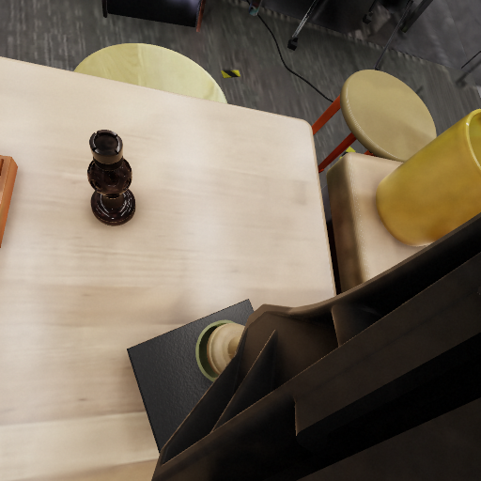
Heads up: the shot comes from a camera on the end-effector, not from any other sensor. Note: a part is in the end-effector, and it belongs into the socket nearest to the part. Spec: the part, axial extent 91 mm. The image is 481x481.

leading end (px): (229, 350)
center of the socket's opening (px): (225, 351)
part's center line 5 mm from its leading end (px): (233, 350)
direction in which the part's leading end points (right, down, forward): [-0.46, 0.32, 0.83]
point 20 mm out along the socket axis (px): (235, 351)
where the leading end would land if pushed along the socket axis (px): (227, 350)

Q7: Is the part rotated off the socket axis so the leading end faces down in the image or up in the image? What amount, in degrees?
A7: down, 1 degree

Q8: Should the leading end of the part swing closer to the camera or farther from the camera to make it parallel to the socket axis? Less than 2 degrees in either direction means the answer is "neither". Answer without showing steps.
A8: farther

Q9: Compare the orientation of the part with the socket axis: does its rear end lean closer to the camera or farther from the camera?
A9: farther

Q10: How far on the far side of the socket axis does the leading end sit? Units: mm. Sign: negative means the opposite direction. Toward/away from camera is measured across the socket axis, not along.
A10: 1.6

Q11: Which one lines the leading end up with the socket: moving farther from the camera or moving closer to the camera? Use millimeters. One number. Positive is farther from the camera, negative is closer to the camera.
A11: -1.6
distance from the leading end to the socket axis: 1.6 mm
